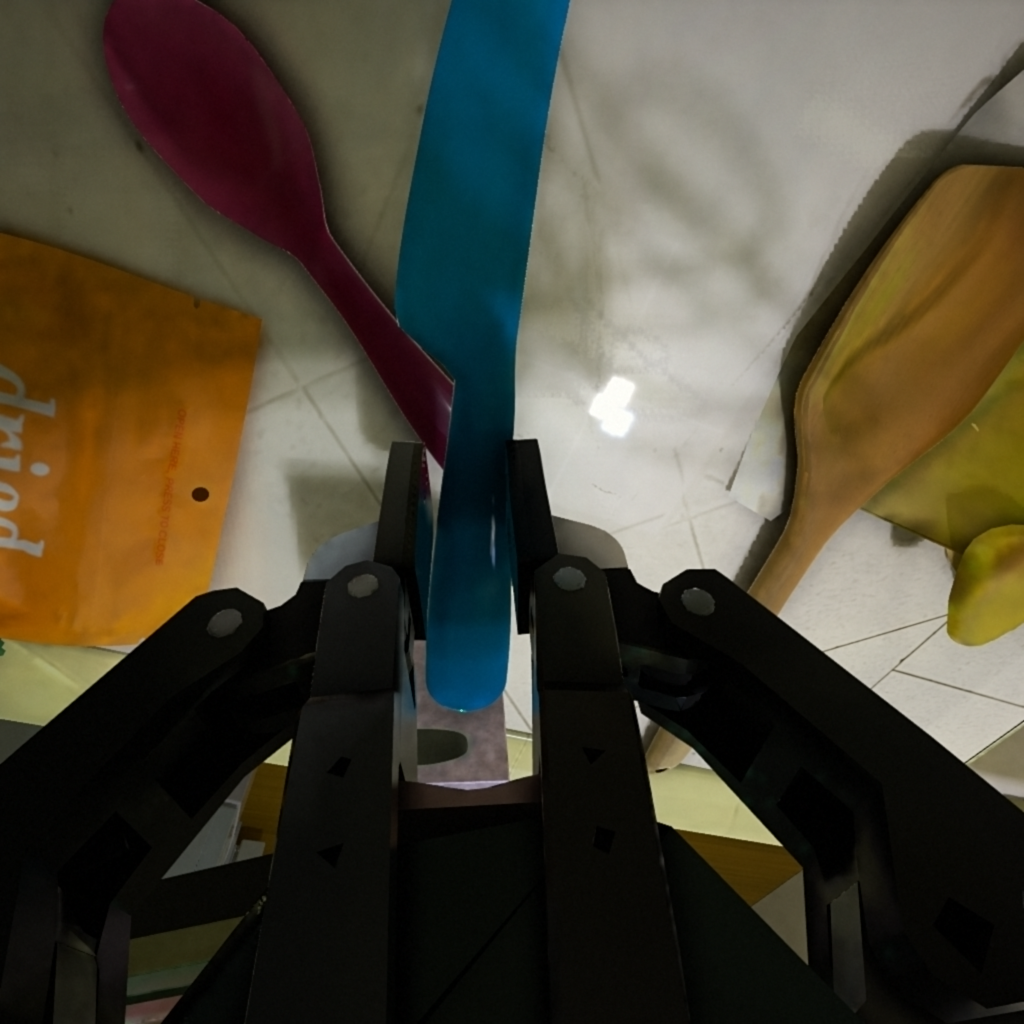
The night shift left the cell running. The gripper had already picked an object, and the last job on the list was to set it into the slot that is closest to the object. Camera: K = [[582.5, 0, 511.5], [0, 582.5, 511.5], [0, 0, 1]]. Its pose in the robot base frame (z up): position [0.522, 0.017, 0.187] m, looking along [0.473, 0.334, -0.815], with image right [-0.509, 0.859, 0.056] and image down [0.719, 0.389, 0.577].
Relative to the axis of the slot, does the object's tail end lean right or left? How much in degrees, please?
Right, 0.4°
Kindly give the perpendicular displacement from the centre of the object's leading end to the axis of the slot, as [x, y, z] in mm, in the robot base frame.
[5.6, -11.2, 4.4]
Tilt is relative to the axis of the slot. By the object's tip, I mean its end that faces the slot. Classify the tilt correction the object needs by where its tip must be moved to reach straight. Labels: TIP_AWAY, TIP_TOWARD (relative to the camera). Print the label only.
TIP_AWAY
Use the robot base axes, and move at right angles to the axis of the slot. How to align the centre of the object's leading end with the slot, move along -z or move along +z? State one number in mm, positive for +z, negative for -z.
4.4
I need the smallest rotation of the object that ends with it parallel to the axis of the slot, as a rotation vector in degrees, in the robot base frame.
[-2, 3, 0]
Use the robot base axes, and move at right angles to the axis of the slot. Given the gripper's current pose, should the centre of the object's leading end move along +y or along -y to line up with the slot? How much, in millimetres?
-y, 11.2 mm
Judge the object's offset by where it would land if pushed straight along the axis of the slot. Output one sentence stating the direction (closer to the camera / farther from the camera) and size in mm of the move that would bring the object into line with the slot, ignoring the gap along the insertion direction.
Move it 4.0 mm closer to the camera.
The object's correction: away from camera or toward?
Toward the camera.
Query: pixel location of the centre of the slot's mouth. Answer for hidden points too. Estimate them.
(421, 746)
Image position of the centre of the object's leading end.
(465, 706)
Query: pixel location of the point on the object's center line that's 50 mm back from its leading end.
(472, 568)
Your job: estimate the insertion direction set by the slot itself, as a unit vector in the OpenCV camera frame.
[-0.07, 0.82, 0.57]
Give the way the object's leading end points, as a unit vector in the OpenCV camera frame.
[-0.08, 0.85, 0.52]
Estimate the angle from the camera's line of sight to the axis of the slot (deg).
33.1°
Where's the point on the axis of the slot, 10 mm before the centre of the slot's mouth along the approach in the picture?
(421, 725)
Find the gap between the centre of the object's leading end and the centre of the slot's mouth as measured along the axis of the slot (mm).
12.7 mm
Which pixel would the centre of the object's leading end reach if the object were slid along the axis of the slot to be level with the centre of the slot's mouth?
(464, 733)
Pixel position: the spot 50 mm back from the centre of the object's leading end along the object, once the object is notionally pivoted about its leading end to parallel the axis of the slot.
(471, 576)
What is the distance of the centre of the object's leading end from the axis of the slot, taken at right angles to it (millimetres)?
13.3 mm
